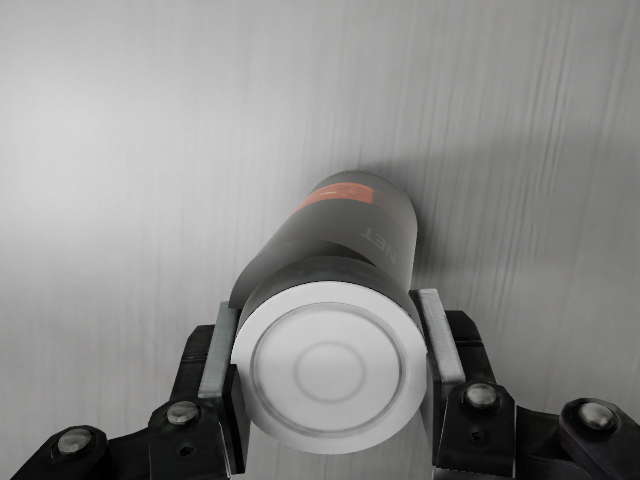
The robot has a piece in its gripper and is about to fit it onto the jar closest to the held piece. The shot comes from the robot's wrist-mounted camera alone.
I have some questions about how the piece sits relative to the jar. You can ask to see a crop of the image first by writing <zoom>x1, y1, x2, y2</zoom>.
<zoom>160, 130, 510, 480</zoom>
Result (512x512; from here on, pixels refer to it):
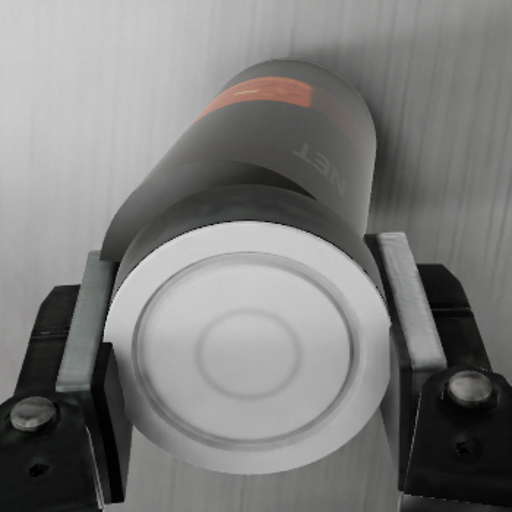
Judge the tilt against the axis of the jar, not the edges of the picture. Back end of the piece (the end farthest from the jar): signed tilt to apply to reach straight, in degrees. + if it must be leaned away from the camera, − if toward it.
-3°
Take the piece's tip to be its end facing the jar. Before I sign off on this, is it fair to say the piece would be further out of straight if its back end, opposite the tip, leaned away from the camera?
Yes
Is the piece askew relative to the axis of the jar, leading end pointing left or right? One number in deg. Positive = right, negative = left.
-10
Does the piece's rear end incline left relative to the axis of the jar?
no
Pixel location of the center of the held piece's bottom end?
(248,308)
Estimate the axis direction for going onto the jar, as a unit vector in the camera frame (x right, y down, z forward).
[0.16, -0.27, 0.95]
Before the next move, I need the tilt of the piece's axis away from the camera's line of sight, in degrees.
30
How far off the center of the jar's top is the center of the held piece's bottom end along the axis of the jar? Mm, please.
3.8 mm
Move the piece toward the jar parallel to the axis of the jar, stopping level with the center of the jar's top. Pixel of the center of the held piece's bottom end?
(251,298)
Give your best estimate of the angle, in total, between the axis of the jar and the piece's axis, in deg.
10
